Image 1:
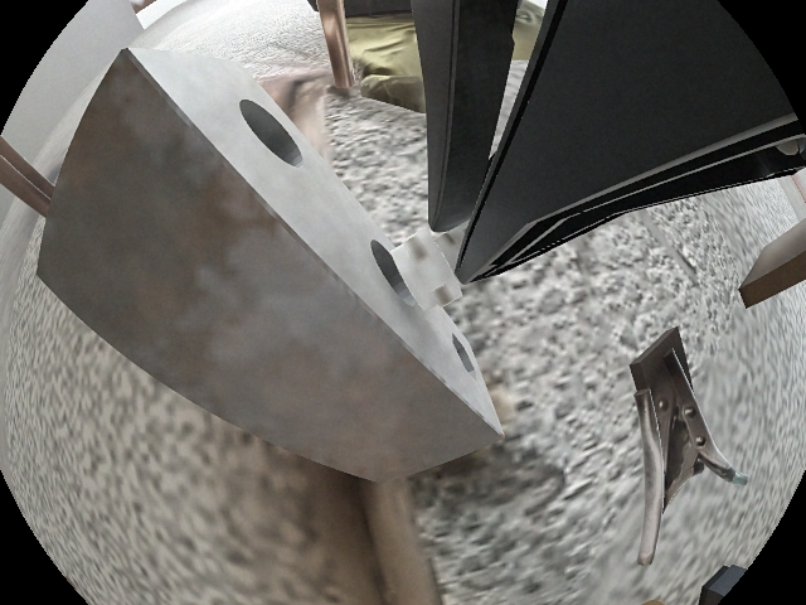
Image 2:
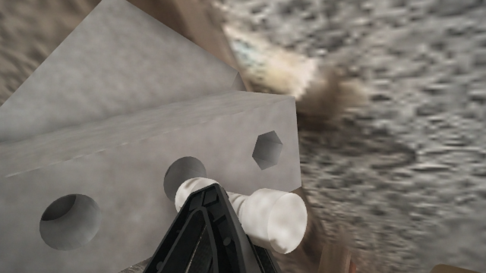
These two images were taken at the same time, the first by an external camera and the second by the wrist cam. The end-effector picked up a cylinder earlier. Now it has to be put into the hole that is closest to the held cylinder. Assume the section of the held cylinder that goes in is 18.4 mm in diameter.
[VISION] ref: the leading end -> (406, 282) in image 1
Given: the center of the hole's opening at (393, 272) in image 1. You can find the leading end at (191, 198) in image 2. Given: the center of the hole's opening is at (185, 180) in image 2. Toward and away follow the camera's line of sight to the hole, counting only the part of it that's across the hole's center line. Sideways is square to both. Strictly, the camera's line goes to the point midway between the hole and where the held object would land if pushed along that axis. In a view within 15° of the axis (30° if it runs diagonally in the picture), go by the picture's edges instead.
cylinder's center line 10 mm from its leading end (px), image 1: (443, 262)
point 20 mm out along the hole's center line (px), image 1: (459, 231)
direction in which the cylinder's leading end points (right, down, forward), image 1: [-0.86, 0.49, 0.11]
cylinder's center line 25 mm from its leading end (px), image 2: (231, 208)
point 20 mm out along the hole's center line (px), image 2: (212, 193)
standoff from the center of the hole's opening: 2.8 mm
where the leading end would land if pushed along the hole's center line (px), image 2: (188, 196)
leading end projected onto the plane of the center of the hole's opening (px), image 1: (396, 288)
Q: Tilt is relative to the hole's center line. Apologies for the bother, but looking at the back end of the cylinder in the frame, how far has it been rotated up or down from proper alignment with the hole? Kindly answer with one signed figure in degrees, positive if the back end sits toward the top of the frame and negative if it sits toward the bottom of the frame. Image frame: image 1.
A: -2°
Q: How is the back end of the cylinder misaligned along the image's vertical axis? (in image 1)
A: Tilted down
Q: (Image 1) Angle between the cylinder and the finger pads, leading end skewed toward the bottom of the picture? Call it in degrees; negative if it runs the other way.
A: 3
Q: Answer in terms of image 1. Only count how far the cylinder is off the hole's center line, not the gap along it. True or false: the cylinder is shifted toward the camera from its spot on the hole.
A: True
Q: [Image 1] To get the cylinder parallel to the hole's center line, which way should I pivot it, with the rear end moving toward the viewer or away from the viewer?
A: toward
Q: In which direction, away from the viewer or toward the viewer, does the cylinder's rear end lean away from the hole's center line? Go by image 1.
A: away
